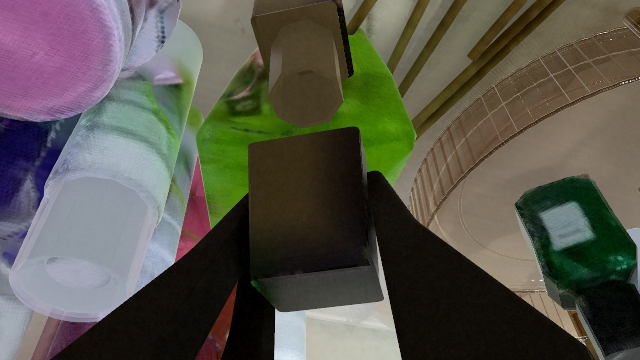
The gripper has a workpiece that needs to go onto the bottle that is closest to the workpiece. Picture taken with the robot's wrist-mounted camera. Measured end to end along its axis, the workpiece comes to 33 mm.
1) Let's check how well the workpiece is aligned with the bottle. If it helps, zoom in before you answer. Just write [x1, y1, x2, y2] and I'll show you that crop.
[180, 0, 510, 330]
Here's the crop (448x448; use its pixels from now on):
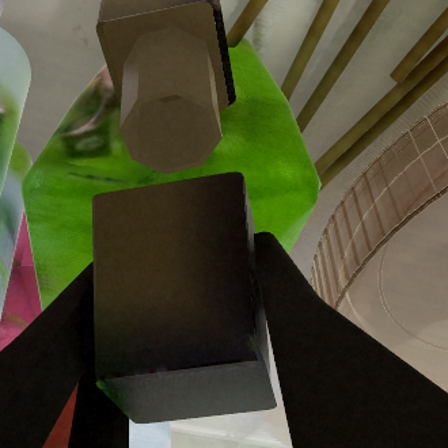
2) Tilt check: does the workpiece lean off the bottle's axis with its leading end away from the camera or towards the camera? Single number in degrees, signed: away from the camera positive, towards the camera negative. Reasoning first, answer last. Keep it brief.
If it were straight, the workpiece would be seen about 43° from end-on
It's seen about 58° from end-on
Its rear end leans 58 - 43 = 15° away from the camera, so its leading end points towards the camera
Answer: -15
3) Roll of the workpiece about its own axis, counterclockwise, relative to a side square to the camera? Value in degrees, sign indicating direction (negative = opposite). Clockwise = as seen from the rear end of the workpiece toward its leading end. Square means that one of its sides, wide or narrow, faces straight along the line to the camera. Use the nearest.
10
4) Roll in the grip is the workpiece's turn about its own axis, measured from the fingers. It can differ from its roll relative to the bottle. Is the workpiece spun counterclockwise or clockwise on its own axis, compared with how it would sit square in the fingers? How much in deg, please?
0°
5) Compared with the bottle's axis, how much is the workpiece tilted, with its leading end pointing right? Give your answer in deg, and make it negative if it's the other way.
-1
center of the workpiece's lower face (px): [182, 228]
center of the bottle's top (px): [171, 133]
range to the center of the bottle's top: 15.4 cm
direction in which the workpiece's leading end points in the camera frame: [-0.06, -0.86, 0.51]
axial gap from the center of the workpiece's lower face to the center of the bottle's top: 31.9 mm
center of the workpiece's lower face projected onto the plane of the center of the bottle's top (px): [178, 134]
